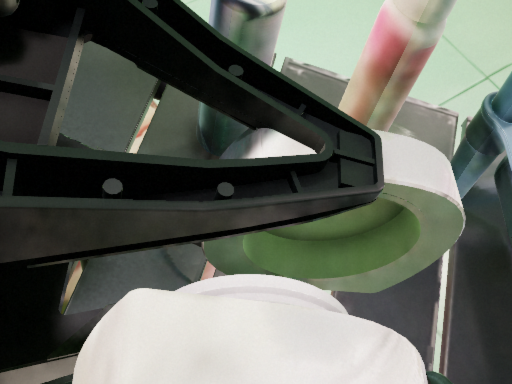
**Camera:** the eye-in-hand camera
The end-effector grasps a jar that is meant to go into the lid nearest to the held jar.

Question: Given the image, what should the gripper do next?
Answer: Swing the jar's back end 11° farther from the camera, pivoting on its leading end. Shift the jar 0.017 m right and 0.016 m farther from the camera. Then guide it straight in.
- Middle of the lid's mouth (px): (331, 242)
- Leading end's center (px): (247, 336)
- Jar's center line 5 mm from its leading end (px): (248, 362)
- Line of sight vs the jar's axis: 59°
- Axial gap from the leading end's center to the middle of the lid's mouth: 0.025 m
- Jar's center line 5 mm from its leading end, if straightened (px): (248, 364)
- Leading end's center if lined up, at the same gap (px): (344, 359)
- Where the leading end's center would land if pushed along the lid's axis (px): (244, 209)
